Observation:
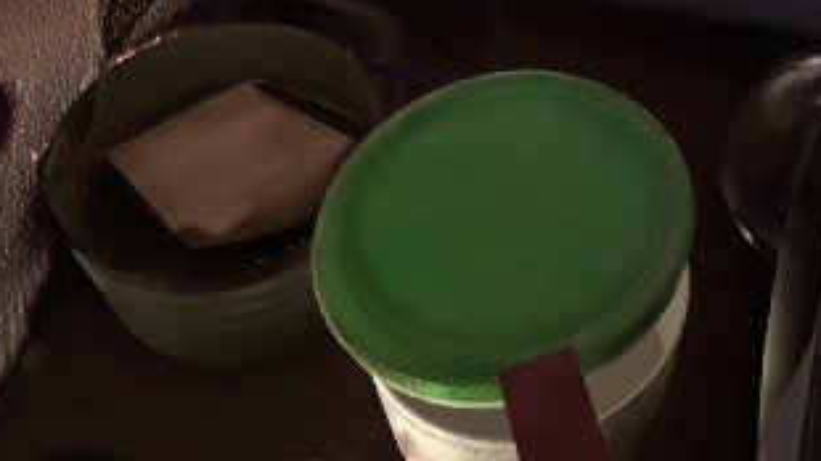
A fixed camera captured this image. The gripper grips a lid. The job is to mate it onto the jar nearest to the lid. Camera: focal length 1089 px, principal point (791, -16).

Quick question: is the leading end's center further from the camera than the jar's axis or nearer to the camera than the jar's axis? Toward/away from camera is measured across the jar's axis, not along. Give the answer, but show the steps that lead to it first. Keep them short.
Leading end at (511, 231), jar at (528, 280)
Gap along the axis ≈ 24.6 mm
Pushed straight on, it lands at (513, 268)
Its miss has a component of 14.0 px further from the camera
Scale that way ≈ 2.62 px/mm
Offset = 14.0 / 2.62 = 5.3 mm
=> Further
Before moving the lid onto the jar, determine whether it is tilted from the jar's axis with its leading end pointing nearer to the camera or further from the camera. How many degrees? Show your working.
Leading end at (511, 231)
10 mm back along its center line: (507, 215)
If it were straight, that would be at (511, 215)
The difference has a component of 0.8 px further from the camera
At about 2.69 px/mm, that's 0.8 / 2.69 = 0.3 mm
Its rear end leans asin(0.3 / 10) = 2° that way, so its leading end points nearer to the camera
=> 2° nearer
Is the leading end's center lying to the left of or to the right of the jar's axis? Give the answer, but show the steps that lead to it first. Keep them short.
Leading end at (511, 231), jar at (528, 280)
Gap along the axis ≈ 24.6 mm
Pushed straight on, it lands at (513, 268)
Its miss has a component of 14.2 px to the left
Scale that way ≈ 2.99 px/mm
Offset = 14.2 / 2.99 = 4.7 mm
=> Left
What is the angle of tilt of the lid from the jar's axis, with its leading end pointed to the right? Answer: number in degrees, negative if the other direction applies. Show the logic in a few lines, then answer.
Leading end at (511, 231)
10 mm back along its center line: (507, 215)
If it were straight, that would be at (511, 215)
The difference has a component of 3.2 px to the left
At about 3.19 px/mm, that's 3.2 / 3.19 = 1.0 mm
Its rear end leans asin(1.0 / 10) = 6° that way, so its leading end points to the right
=> 6
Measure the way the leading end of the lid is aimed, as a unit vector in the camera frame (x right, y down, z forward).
[-0.05, 0.69, 0.72]
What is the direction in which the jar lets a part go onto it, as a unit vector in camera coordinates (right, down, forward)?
[-0.16, 0.68, 0.72]
